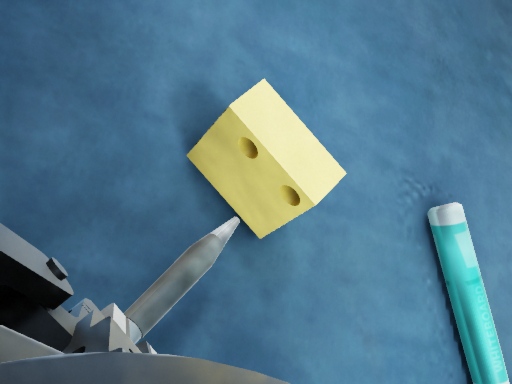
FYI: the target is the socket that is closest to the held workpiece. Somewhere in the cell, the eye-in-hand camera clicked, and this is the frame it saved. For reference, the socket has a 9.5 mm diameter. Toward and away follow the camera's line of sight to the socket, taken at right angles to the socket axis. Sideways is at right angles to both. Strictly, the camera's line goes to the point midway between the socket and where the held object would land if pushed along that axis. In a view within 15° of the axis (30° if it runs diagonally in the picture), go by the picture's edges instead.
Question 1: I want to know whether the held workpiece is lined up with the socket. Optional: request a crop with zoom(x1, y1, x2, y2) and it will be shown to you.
zoom(170, 140, 330, 300)
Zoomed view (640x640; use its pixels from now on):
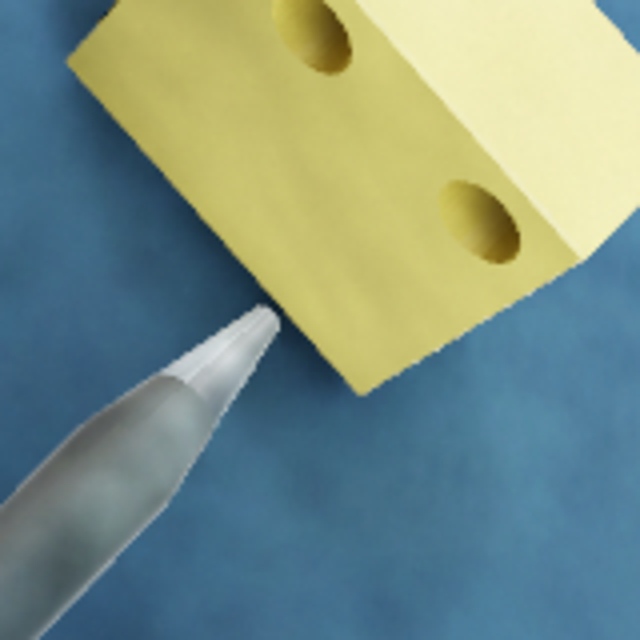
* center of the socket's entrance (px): [478, 222]
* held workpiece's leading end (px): [266, 319]
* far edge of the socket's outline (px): [457, 242]
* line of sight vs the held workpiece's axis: 54 degrees
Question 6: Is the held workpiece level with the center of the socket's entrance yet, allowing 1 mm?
no
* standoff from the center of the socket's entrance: 22 mm
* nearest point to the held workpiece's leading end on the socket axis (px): [331, 367]
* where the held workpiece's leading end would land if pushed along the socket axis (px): [416, 178]
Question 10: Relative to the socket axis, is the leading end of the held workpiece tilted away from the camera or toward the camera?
away
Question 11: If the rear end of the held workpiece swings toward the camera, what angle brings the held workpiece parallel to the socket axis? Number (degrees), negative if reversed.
-6
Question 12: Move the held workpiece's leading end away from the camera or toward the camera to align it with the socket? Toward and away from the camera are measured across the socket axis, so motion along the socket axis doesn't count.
toward
